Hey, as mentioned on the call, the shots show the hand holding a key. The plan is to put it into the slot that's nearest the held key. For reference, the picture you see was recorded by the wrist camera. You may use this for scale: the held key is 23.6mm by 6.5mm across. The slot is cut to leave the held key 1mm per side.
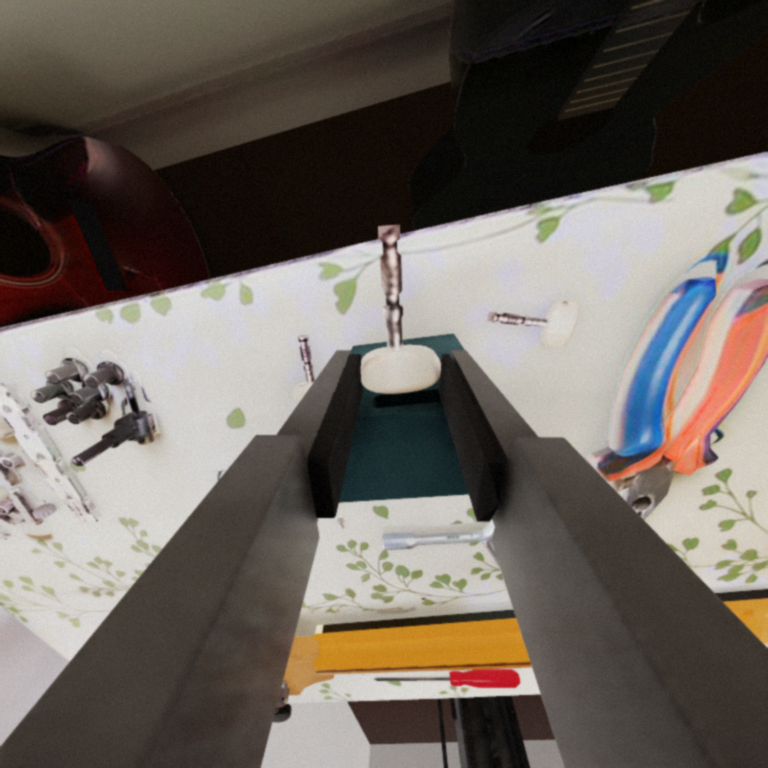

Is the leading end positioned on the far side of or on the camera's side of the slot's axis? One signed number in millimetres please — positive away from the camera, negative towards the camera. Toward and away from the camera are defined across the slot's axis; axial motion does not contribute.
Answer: 0.7
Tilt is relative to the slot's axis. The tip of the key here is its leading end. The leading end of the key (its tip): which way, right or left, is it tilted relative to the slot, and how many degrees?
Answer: Left, 3.9°
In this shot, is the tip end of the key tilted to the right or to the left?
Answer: It's tilted to the left.
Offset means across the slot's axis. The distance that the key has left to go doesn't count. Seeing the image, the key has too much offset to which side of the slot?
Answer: The left
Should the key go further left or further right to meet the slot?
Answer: right
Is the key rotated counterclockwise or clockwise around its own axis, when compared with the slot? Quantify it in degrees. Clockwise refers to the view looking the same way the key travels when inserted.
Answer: Counterclockwise, 7.1°
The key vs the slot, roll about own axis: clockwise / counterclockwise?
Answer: Counterclockwise
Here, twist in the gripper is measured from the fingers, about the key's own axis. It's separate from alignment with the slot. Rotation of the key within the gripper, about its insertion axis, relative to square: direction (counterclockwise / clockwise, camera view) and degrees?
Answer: counterclockwise, 6.1°
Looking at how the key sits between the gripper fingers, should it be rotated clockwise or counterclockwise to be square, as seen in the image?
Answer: Clockwise
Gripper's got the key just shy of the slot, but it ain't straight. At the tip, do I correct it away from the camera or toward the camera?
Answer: Toward
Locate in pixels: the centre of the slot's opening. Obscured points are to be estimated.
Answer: [414, 397]
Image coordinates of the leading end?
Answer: [401, 389]
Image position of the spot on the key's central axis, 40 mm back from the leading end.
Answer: [393, 243]
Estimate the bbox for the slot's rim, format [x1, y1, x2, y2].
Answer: [371, 387, 459, 408]
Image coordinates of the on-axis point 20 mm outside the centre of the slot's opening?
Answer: [406, 333]
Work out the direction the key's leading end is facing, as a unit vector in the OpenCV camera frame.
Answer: [0.08, 0.88, 0.47]
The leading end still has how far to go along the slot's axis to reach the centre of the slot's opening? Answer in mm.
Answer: 2.9 mm
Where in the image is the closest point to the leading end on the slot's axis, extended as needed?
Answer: [413, 389]
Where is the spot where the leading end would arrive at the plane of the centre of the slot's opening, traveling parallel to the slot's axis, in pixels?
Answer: [402, 398]
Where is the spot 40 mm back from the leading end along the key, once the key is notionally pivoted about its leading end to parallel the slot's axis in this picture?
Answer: [382, 245]
